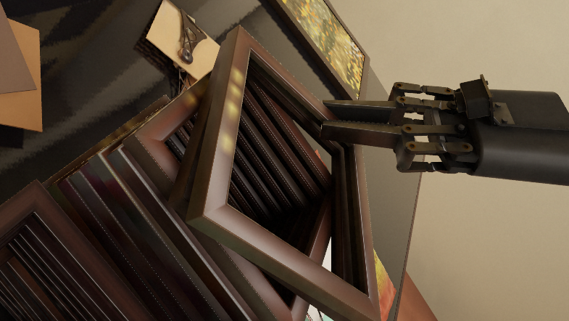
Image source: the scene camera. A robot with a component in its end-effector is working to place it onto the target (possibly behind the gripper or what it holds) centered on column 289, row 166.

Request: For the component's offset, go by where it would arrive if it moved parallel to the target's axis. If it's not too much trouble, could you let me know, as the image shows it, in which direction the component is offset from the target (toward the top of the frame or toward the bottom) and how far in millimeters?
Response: Toward the bottom of the frame, 5 mm
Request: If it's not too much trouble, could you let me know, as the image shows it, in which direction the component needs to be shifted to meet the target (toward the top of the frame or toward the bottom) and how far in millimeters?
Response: Toward the top of the frame, 5 mm
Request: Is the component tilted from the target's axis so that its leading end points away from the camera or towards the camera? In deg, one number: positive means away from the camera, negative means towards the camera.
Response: 0
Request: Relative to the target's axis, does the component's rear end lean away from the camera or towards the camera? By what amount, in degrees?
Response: 0°
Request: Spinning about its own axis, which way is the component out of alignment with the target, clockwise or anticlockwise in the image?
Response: It's out anticlockwise.
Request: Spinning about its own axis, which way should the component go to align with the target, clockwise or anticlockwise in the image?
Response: It should go clockwise.
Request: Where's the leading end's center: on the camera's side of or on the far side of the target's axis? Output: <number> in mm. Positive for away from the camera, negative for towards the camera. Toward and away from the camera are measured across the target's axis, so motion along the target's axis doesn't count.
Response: -10
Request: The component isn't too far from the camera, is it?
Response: No, it isn't.
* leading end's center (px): (291, 172)
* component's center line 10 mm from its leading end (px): (301, 168)
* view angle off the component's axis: 59°
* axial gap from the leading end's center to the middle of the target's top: 5 mm
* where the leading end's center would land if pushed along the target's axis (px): (286, 174)
